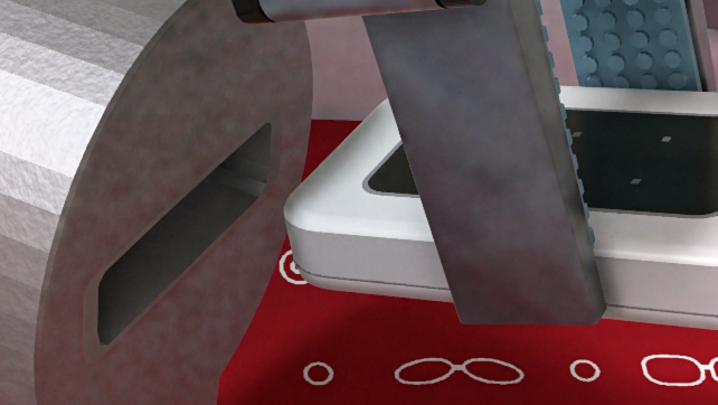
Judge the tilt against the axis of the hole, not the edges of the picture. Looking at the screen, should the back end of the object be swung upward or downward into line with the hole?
downward
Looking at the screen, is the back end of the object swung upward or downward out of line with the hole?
upward
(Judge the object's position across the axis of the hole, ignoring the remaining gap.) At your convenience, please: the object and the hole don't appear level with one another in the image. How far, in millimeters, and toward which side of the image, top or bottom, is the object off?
Toward the top, 17.9 mm
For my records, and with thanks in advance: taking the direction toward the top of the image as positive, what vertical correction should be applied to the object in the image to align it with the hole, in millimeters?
-17.9 mm
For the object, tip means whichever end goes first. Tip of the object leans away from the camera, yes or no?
Yes
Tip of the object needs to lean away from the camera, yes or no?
No
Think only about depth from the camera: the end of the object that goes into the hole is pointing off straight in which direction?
Away from the camera
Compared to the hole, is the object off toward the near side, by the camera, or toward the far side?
Toward the far side, 23.9 mm.
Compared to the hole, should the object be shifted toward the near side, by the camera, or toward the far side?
Toward the near side, 23.9 mm.
